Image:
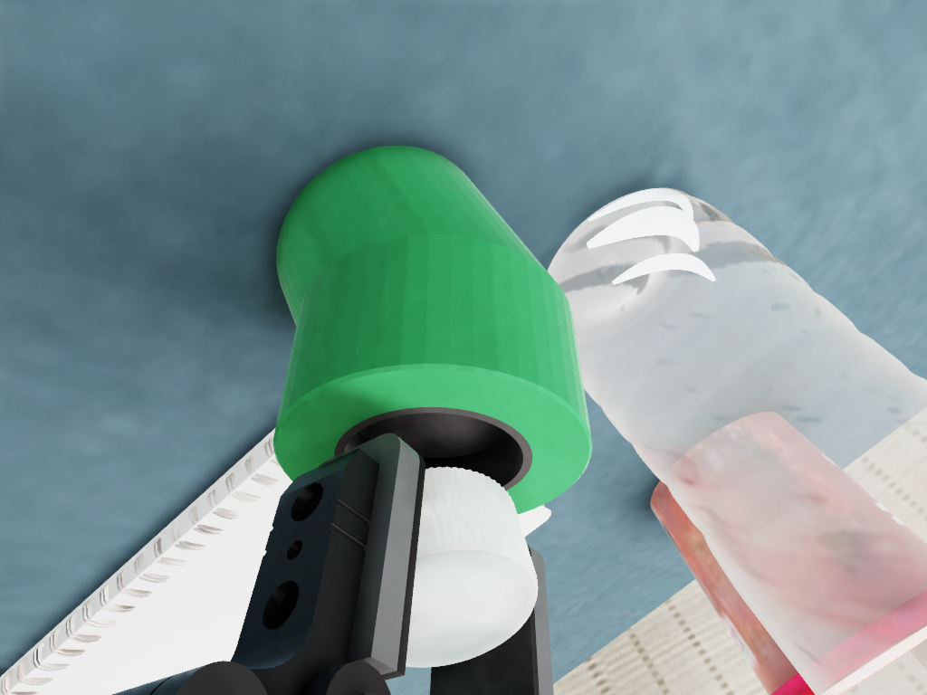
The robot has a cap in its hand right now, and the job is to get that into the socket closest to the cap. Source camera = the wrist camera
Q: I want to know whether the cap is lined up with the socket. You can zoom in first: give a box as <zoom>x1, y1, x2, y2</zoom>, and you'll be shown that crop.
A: <zoom>240, 310, 610, 680</zoom>
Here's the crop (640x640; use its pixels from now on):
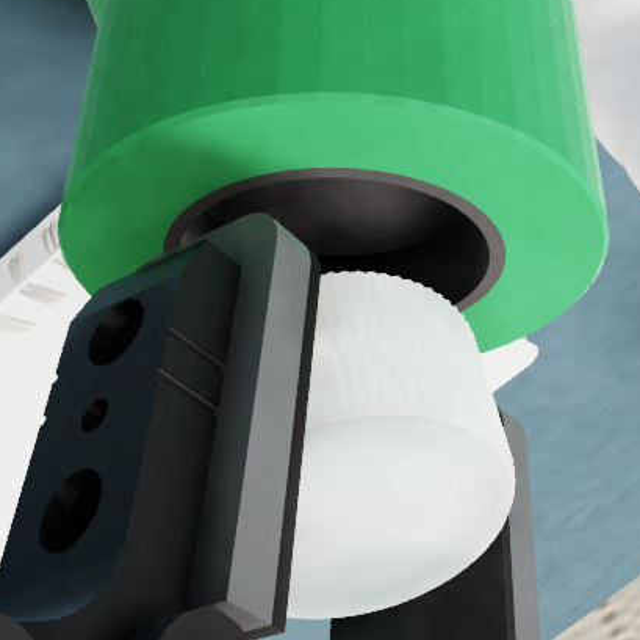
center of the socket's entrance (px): (335, 263)
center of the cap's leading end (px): (329, 381)
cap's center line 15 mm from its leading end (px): (351, 502)
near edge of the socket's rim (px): (337, 177)
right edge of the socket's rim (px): (488, 265)
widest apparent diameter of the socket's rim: 310 px
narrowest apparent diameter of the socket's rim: 154 px
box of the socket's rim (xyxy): [179, 178, 489, 331]
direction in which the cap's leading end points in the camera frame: [-0.19, -0.55, 0.81]
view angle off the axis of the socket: 61°
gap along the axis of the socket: 12 mm
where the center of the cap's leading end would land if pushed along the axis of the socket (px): (331, 277)

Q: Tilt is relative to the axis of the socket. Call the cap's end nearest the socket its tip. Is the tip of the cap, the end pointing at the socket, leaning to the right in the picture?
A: No

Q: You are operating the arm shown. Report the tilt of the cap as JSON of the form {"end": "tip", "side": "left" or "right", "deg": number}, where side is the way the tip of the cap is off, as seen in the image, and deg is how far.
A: {"end": "tip", "side": "left", "deg": 10}

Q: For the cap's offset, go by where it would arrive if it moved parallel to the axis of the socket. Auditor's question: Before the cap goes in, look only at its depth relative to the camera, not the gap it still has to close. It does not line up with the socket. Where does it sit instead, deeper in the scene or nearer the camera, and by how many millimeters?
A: Deeper in the scene, 3 mm

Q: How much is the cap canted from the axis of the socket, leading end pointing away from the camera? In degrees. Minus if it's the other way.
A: 17
